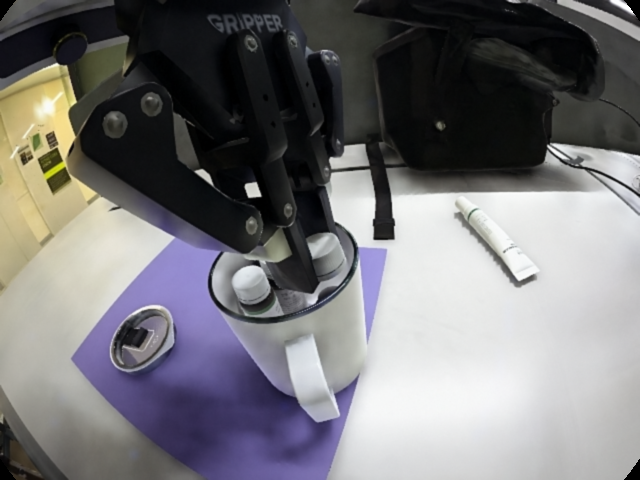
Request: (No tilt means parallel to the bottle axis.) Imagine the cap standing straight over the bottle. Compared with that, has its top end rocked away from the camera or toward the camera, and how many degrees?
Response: Away from the camera, 5 degrees.
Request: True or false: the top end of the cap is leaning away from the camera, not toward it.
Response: True
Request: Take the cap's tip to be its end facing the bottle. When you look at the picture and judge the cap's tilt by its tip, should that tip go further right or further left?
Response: The tip should go further left.
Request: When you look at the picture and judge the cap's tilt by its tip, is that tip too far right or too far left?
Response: The tip is too far right.
